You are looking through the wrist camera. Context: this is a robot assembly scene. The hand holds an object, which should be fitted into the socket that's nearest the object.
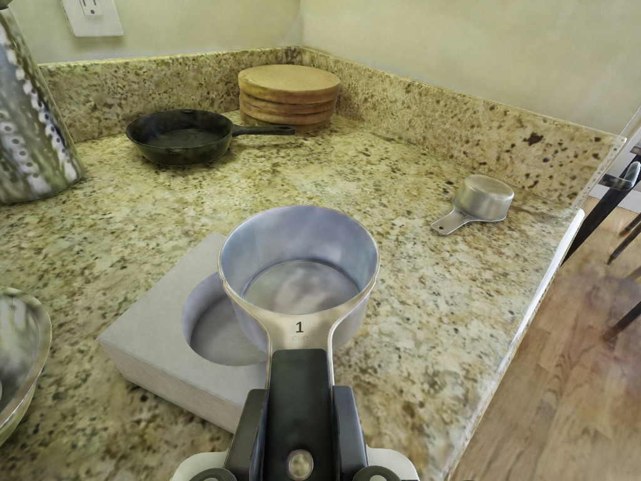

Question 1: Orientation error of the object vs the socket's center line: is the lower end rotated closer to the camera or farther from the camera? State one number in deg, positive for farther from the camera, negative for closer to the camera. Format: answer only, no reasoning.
-1

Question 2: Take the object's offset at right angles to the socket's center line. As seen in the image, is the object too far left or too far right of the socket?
Too far right

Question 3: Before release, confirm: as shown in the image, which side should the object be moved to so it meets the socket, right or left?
Left

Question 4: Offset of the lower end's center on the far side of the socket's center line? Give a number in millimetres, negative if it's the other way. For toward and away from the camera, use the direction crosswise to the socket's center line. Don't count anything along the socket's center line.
-13

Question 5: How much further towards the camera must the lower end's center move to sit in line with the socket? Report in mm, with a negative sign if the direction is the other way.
-13

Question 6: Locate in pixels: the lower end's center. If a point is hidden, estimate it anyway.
(301, 302)

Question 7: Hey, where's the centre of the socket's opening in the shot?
(246, 307)

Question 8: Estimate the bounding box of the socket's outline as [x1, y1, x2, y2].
[180, 263, 306, 366]

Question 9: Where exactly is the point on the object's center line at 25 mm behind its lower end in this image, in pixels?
(300, 276)

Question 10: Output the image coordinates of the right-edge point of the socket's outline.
(306, 303)

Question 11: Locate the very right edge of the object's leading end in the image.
(361, 296)

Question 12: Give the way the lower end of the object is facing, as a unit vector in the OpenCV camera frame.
[-0.02, 0.76, 0.65]

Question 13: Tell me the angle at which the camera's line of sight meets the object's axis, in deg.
38

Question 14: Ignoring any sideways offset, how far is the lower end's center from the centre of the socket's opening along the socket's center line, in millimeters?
18 mm

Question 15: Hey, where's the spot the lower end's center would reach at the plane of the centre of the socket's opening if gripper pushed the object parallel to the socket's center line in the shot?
(300, 319)

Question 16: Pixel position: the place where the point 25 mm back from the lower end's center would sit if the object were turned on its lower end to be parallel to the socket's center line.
(303, 276)
